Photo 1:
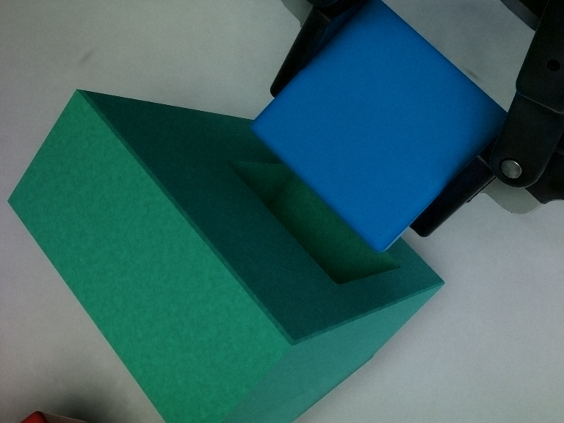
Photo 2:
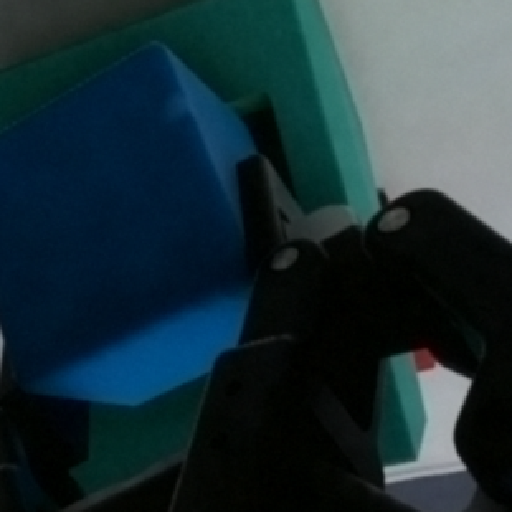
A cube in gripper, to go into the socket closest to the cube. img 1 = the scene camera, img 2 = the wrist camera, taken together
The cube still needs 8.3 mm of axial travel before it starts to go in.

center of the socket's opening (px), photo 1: [318, 216]
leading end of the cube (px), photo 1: [321, 196]
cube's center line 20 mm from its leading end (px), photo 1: [368, 148]
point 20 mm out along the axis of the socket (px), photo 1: [358, 170]
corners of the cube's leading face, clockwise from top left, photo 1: [245, 126], [278, 151], [383, 252], [378, 255]
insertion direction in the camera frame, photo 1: [-0.59, 0.72, 0.36]
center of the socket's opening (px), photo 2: [194, 228]
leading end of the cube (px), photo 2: [189, 264]
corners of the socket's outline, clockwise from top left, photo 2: [70, 154], [267, 90], [326, 307], [126, 356]
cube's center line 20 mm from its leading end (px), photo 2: [153, 247]
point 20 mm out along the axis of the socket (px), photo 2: [168, 233]
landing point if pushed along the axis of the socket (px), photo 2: [199, 261]
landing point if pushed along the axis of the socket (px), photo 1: [305, 215]
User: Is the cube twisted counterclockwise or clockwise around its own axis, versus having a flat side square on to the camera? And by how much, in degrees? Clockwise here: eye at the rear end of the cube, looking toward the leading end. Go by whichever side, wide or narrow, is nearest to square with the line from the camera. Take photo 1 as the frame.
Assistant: 8° clockwise
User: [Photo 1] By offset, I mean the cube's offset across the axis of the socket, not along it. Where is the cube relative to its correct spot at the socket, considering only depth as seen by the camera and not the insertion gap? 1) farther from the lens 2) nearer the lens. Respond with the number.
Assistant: 2
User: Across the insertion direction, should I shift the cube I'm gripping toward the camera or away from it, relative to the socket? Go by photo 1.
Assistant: I should shift it away from the camera.
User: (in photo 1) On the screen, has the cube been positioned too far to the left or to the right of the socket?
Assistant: It has been positioned too far to the left.
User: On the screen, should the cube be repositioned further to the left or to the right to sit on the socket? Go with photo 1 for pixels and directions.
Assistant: It should be repositioned further to the right.
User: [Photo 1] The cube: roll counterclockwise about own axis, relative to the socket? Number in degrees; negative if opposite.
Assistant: 11
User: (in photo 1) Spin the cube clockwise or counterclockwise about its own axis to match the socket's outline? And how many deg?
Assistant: 11° clockwise
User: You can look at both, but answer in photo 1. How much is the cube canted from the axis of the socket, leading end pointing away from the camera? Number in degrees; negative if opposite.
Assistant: -16
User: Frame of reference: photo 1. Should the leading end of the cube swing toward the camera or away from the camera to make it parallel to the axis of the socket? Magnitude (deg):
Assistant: 16° away
